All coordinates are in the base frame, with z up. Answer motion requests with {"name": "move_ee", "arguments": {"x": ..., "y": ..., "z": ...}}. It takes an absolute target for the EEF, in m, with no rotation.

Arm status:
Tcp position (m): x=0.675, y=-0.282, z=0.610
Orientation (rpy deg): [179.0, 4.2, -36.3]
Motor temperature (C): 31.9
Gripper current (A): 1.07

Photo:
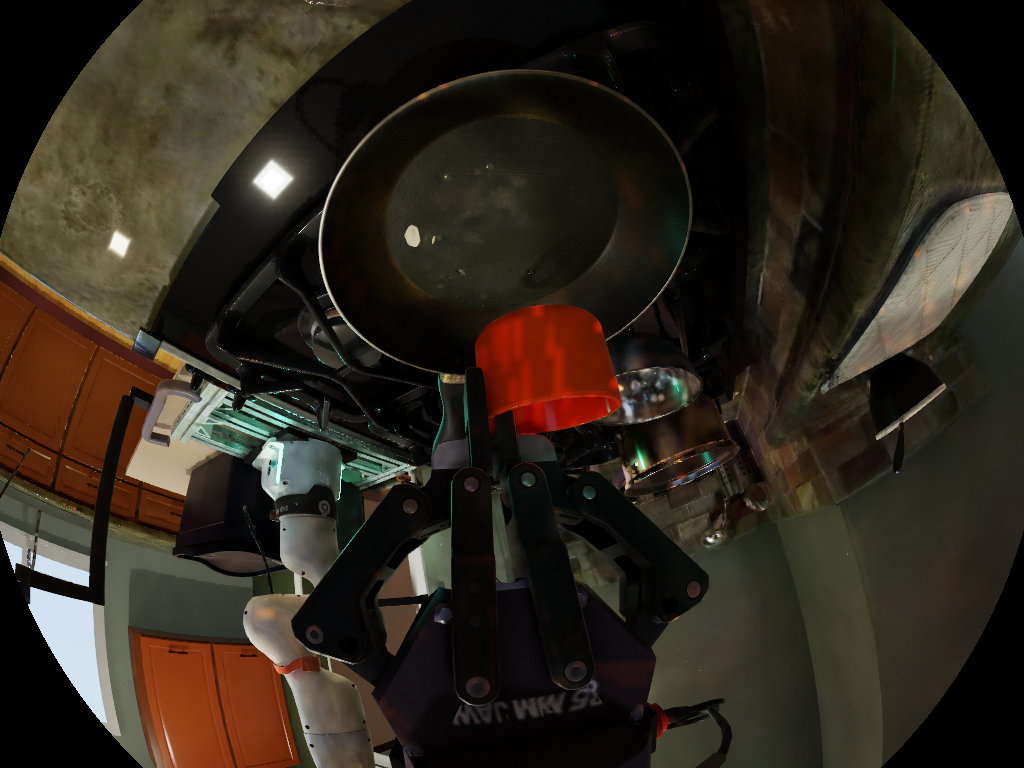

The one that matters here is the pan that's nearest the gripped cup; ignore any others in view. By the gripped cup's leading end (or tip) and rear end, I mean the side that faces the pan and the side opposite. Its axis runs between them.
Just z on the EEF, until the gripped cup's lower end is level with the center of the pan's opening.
{"name": "move_ee", "arguments": {"x": 0.675, "y": -0.282, "z": 0.555}}
